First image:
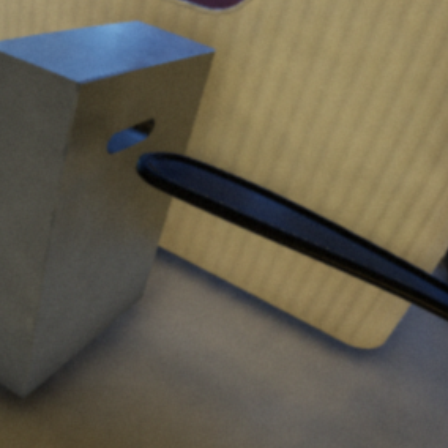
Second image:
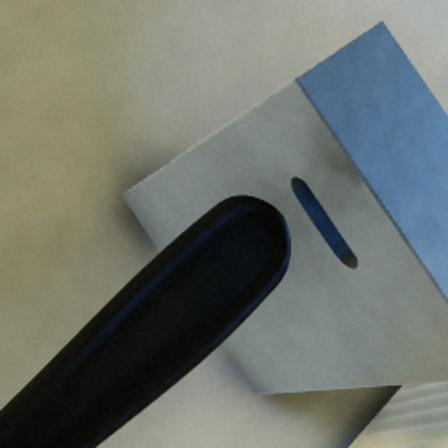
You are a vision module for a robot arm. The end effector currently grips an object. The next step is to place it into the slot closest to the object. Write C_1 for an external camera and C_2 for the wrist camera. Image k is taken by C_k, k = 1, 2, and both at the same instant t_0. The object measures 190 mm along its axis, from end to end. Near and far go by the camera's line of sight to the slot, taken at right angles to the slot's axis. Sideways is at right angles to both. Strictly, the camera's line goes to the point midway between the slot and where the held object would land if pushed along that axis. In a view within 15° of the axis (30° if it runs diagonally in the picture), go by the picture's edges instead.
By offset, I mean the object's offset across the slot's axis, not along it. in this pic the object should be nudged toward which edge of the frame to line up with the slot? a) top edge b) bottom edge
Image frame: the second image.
b
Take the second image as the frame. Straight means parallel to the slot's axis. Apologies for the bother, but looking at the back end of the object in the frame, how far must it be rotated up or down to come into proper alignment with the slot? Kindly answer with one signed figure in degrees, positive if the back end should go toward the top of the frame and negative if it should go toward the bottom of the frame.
+3°
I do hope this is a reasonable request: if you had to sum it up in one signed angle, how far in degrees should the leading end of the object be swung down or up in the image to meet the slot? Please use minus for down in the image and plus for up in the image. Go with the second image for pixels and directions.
-3°
